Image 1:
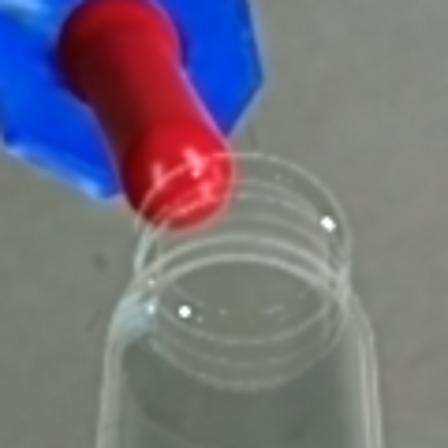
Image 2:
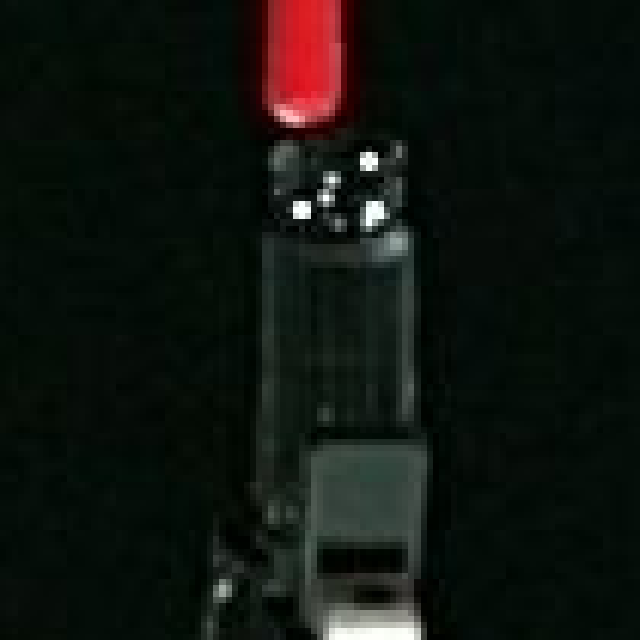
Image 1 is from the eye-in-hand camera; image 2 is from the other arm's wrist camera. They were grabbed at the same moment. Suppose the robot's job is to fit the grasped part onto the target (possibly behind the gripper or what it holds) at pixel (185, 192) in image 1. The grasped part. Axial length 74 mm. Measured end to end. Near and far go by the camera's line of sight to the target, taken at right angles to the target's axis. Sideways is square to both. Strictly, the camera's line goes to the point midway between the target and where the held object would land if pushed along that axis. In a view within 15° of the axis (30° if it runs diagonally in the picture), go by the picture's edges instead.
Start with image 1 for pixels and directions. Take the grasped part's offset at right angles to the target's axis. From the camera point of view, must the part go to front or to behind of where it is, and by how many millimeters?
To front, 5.8 mm
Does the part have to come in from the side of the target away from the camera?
Yes
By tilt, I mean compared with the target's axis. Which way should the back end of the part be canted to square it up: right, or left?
It should be canted right.
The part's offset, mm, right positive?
3.0 mm
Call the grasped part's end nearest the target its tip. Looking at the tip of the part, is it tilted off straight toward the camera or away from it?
Toward
